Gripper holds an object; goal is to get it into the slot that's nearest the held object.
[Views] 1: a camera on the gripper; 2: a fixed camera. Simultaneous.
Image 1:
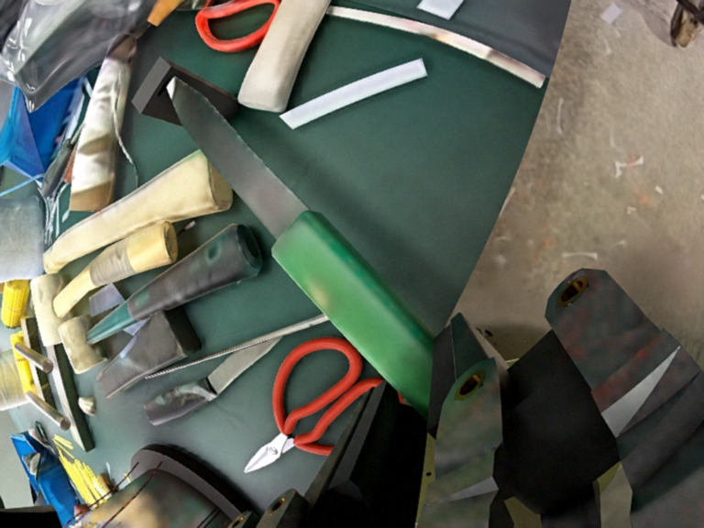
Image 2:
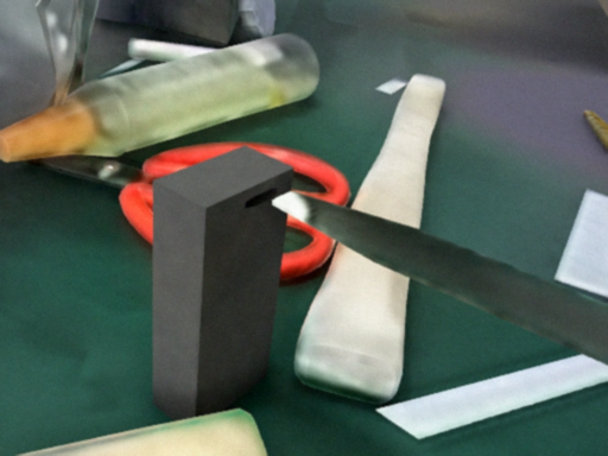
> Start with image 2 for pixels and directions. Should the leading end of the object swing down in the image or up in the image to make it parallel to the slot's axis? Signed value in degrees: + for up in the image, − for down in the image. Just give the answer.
+2.4

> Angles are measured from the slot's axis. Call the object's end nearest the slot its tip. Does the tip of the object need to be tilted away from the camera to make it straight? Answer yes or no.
no
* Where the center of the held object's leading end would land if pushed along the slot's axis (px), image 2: (273,193)
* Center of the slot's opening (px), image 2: (261,198)
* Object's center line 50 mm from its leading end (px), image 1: (208,123)
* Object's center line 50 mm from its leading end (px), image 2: (463,274)

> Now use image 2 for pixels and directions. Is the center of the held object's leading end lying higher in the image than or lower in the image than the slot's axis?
Higher

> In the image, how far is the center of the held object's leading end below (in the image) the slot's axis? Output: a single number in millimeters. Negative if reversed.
-2
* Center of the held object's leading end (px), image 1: (171,82)
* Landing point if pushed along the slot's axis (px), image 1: (169,80)
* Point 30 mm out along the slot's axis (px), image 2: (361,247)
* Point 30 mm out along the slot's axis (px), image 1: (185,110)

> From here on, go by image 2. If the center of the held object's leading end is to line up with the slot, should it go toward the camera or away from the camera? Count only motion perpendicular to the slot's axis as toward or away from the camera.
Toward
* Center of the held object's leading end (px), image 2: (282,197)
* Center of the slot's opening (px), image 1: (164,87)

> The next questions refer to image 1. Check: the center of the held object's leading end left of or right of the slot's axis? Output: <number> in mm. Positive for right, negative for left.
+5

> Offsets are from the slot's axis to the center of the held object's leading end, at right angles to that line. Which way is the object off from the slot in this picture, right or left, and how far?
Right, 5 mm

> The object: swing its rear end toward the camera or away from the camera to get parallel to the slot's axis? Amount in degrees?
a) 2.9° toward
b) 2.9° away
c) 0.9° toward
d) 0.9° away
b

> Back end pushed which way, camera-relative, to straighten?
Away from the camera.
